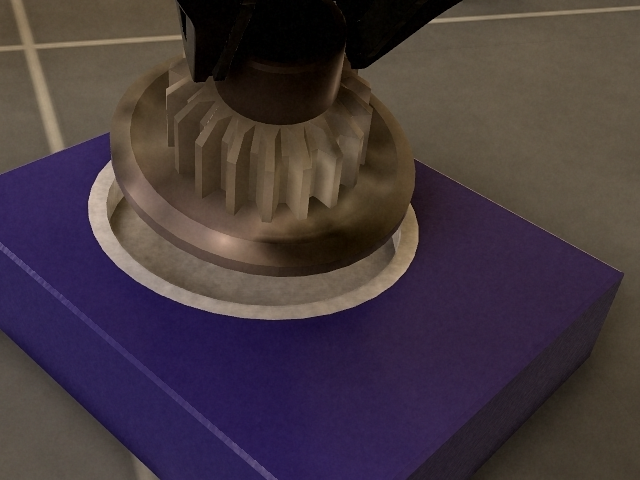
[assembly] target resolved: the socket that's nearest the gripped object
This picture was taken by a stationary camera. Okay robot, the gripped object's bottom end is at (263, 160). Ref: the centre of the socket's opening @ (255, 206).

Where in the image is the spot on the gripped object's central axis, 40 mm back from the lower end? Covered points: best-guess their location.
(282, 41)

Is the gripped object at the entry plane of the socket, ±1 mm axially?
No

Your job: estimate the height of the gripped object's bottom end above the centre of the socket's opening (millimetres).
15.8 mm

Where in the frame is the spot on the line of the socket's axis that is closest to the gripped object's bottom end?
(259, 159)

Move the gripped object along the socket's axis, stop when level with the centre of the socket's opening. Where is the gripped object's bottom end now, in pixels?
(259, 207)

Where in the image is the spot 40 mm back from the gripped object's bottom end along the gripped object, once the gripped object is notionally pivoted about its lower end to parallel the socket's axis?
(275, 20)

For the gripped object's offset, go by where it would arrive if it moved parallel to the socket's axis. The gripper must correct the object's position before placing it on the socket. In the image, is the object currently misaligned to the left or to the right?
To the right

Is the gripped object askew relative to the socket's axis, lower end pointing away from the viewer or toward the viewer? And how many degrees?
Away, 13°

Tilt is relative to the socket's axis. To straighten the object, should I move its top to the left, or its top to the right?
Top to the left

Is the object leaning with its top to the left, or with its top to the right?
Top to the right

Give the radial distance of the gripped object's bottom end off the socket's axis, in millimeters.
1.2 mm
